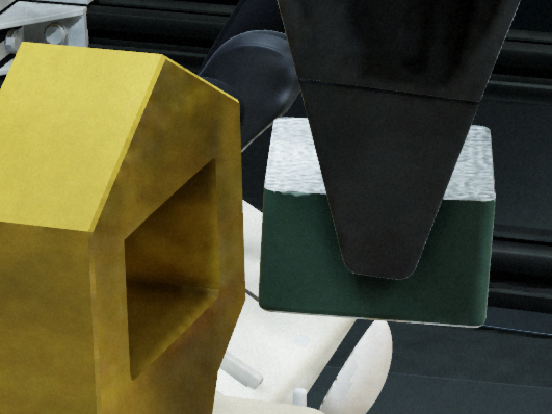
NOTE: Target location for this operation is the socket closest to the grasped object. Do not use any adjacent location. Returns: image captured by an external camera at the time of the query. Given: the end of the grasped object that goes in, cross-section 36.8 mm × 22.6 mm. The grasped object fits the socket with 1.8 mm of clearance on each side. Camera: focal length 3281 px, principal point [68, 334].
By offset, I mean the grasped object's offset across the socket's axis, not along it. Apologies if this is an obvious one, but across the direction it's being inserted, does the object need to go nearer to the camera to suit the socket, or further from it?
further
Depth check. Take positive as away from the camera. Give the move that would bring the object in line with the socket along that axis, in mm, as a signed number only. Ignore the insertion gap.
+2.4
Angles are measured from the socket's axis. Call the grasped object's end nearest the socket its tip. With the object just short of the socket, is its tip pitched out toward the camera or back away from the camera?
Out toward the camera
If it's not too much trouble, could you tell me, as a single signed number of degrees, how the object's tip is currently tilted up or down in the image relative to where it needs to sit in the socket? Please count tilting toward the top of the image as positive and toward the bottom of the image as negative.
-3°
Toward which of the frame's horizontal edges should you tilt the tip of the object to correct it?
Toward the top edge
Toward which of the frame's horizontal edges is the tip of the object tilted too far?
Toward the bottom edge
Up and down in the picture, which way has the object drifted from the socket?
Up
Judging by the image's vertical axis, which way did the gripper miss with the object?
Up
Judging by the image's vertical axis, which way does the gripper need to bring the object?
Down
